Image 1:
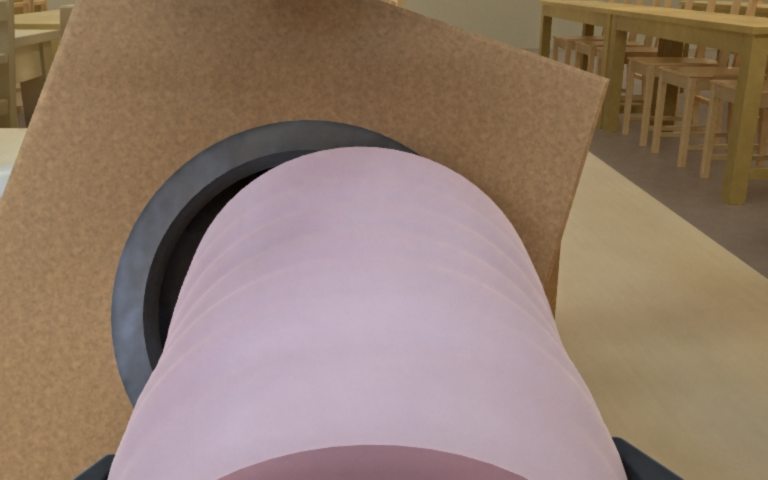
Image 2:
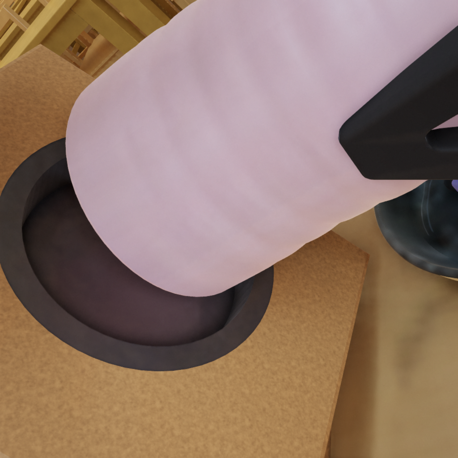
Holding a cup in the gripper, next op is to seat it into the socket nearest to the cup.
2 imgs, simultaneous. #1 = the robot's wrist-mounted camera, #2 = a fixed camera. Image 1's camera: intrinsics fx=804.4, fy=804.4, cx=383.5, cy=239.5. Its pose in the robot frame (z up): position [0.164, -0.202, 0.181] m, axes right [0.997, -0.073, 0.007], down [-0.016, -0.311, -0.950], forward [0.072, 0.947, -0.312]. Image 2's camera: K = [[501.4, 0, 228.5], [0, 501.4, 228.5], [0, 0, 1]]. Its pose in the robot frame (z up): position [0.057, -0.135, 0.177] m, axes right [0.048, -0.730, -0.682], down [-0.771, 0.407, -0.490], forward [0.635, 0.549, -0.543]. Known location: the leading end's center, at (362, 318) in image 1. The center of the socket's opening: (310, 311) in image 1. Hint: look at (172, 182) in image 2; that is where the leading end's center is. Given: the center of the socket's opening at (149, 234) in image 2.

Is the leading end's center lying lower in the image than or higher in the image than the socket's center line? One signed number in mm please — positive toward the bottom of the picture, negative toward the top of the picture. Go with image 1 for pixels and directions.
1.4
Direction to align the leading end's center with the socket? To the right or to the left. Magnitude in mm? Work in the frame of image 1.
left, 11.8 mm
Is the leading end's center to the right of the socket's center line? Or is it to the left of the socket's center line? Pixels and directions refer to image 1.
right
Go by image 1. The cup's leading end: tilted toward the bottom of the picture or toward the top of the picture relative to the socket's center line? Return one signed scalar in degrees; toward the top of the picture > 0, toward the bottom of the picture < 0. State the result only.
22
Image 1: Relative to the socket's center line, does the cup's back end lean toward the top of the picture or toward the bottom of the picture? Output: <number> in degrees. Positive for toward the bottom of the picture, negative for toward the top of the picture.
22
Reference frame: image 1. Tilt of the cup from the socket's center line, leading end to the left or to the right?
right
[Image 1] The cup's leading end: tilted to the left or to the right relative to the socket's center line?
right
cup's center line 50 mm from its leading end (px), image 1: (357, 438)
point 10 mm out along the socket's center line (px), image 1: (309, 312)
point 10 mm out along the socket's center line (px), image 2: (158, 216)
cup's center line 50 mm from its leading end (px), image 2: (294, 103)
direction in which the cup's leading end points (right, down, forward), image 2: [-0.71, 0.37, 0.60]
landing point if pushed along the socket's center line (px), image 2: (159, 209)
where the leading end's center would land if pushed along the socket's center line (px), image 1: (359, 317)
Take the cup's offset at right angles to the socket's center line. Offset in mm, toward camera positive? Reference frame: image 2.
-11.9 mm
